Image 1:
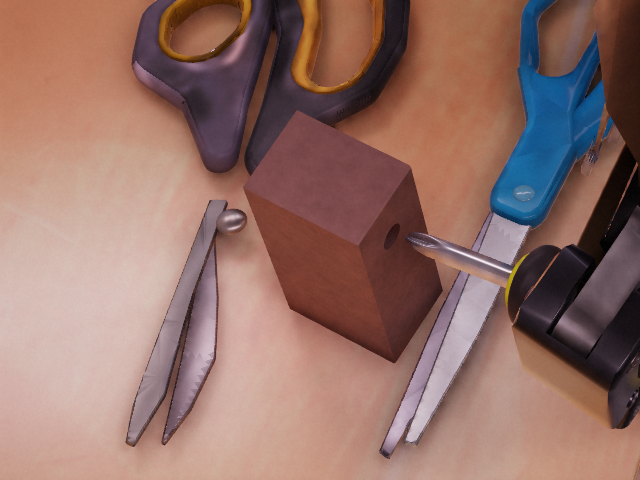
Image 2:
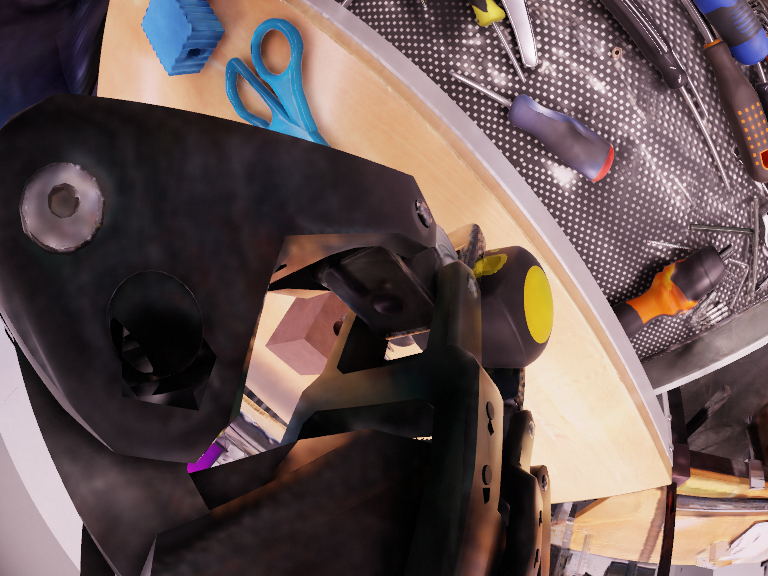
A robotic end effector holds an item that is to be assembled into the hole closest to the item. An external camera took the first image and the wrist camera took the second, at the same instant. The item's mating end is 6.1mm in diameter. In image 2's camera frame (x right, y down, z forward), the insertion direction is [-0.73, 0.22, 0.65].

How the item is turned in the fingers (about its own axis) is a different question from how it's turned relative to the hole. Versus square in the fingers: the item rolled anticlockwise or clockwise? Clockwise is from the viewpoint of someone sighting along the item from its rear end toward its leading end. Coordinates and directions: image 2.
anticlockwise
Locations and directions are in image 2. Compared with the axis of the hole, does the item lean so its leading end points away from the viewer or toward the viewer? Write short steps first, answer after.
Leading end at (341, 318)
50 mm back along its center line: (419, 313)
If it were straight, that would be at (428, 297)
The difference has a component of 10.8 px toward the viewer
At about 1.53 px/mm, that's 10.8 / 1.53 = 7.1 mm
Its rear end leans asin(7.1 / 50) = 8° that way, so its leading end points away from the viewer
So: away
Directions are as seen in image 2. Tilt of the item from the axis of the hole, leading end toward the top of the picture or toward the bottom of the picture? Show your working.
Leading end at (341, 318)
50 mm back along its center line: (419, 313)
If it were straight, that would be at (428, 297)
The difference has a component of 13.9 px toward the bottom of the picture
At about 2.72 px/mm, that's 13.9 / 2.72 = 5.1 mm
Its rear end leans asin(5.1 / 50) = 6° that way, so its leading end points toward the top of the picture
So: up
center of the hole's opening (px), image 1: (391, 236)
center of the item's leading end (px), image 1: (407, 237)
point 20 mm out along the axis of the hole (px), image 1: (454, 268)
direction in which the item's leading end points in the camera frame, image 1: [-0.80, -0.33, 0.51]
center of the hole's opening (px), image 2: (339, 329)
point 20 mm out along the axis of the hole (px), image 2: (369, 322)
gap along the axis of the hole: 2.7 mm
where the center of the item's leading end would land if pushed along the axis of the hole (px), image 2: (338, 319)
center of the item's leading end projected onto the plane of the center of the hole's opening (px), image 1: (399, 233)
